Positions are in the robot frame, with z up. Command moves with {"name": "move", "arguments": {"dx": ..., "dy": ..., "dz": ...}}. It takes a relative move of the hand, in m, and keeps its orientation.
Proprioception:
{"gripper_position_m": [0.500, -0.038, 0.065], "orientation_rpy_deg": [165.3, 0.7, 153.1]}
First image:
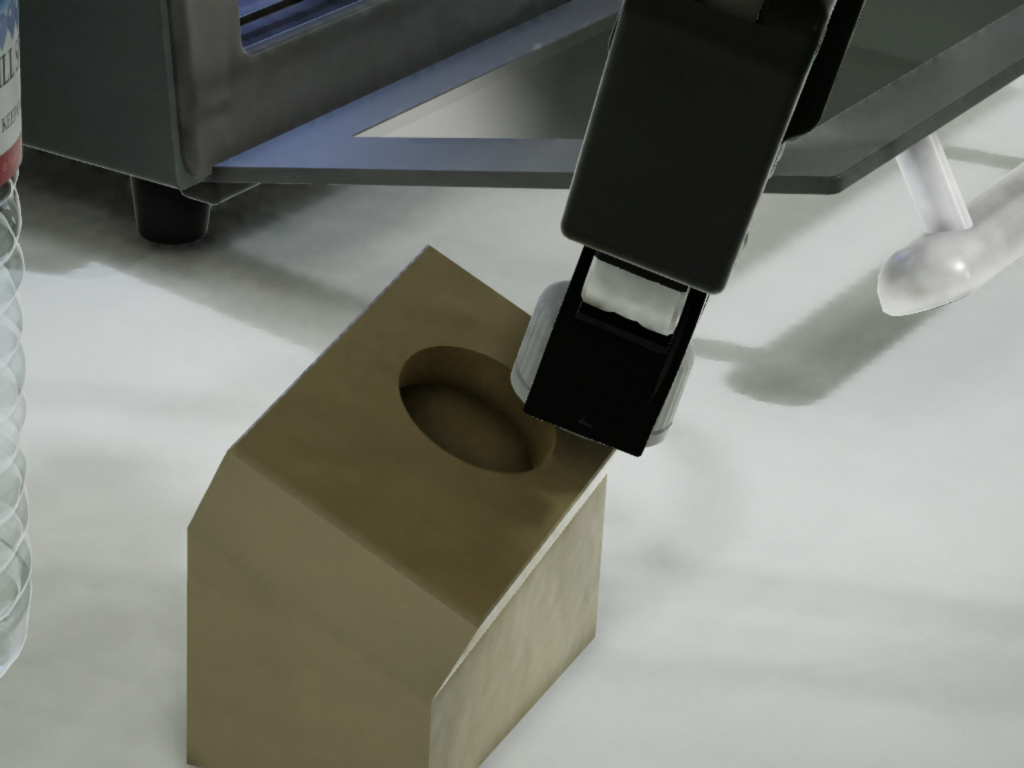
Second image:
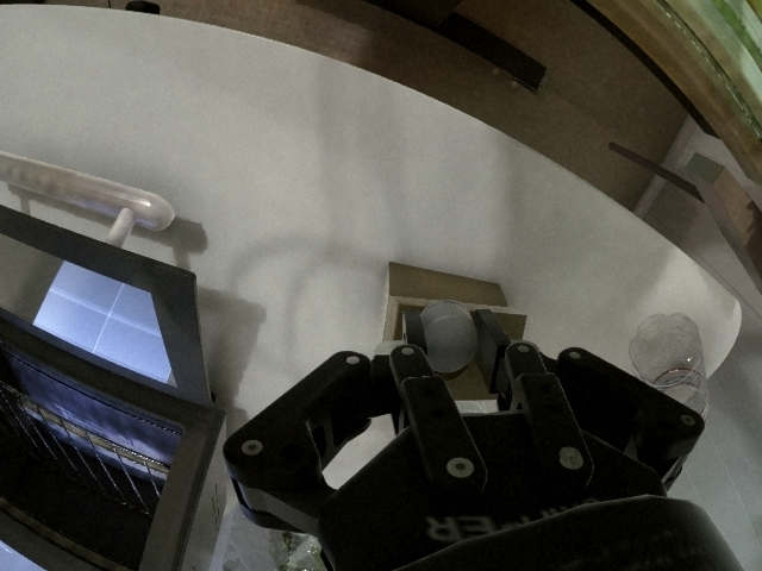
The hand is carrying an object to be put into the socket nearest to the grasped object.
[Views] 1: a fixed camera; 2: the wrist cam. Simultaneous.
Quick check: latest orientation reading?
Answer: [165.3, 0.7, 153.1]

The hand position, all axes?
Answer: [0.500, -0.038, 0.065]
